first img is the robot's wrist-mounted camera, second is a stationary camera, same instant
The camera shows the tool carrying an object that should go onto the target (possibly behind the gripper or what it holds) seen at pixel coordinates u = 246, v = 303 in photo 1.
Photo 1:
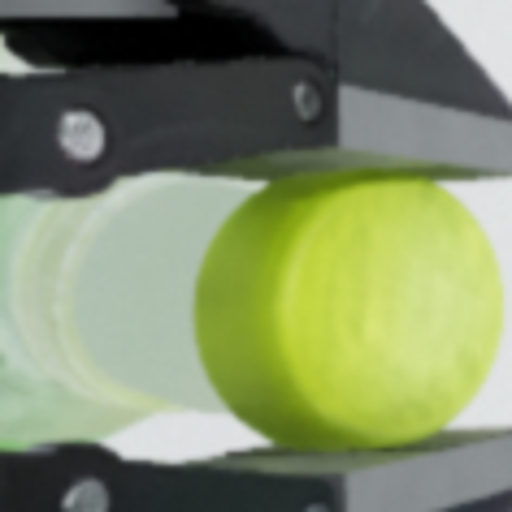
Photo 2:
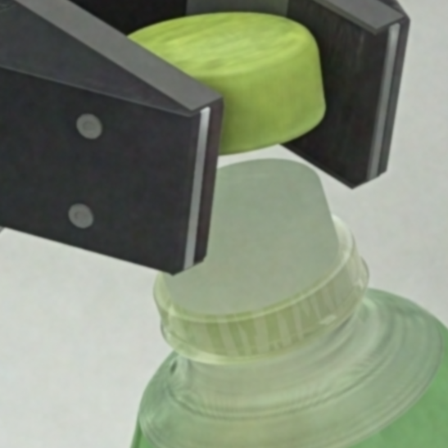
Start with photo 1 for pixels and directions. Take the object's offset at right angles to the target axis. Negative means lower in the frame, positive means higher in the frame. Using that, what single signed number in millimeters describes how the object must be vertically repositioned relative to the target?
-2 mm

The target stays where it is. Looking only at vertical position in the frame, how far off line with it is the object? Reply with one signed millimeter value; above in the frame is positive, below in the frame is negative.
+2 mm

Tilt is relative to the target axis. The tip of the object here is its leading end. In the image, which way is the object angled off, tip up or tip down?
Tip down

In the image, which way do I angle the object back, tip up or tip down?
Tip up

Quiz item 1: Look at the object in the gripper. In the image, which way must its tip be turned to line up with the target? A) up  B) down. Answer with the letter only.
A
